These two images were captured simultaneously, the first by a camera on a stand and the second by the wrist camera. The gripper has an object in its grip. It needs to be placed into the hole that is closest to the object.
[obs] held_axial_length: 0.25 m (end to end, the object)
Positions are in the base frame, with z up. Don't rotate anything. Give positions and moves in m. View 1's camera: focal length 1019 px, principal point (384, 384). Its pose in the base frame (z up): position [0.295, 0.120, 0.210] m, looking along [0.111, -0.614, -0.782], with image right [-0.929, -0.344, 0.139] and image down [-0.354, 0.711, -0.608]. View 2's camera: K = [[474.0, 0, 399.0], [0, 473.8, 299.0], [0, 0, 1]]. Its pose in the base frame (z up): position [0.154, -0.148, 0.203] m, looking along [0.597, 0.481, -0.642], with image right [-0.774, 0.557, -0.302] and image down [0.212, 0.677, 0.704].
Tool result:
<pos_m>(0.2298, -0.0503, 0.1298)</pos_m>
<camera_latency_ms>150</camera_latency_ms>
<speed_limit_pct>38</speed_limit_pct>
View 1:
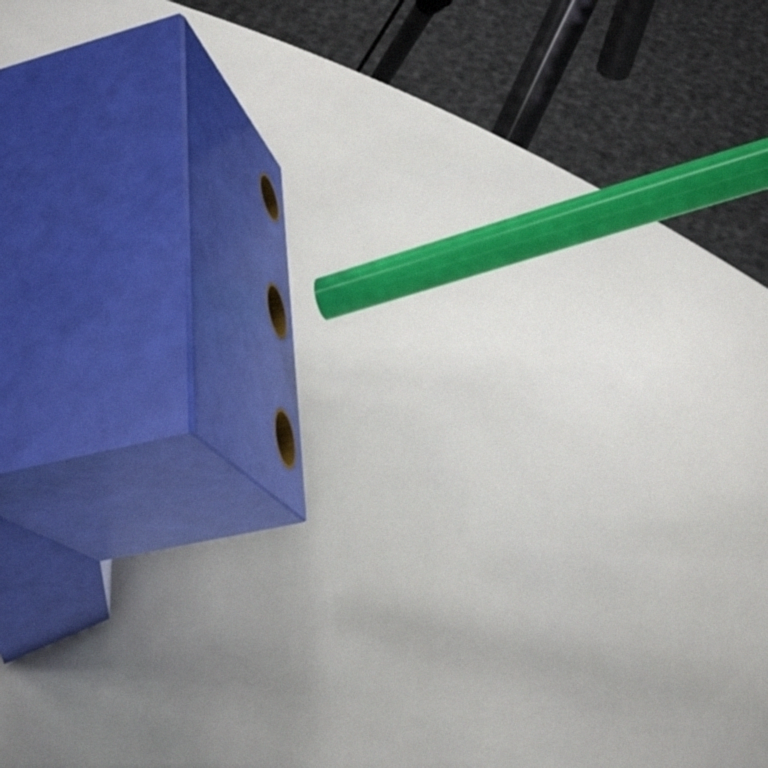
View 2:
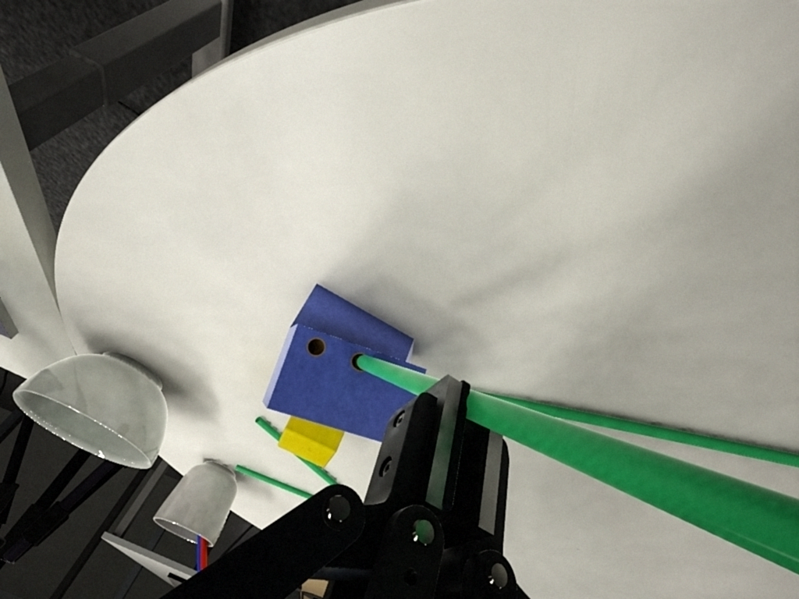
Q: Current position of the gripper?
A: (0.2298, -0.0503, 0.1298)
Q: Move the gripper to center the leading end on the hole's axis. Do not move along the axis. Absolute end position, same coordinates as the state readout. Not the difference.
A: (0.2297, -0.0502, 0.1297)
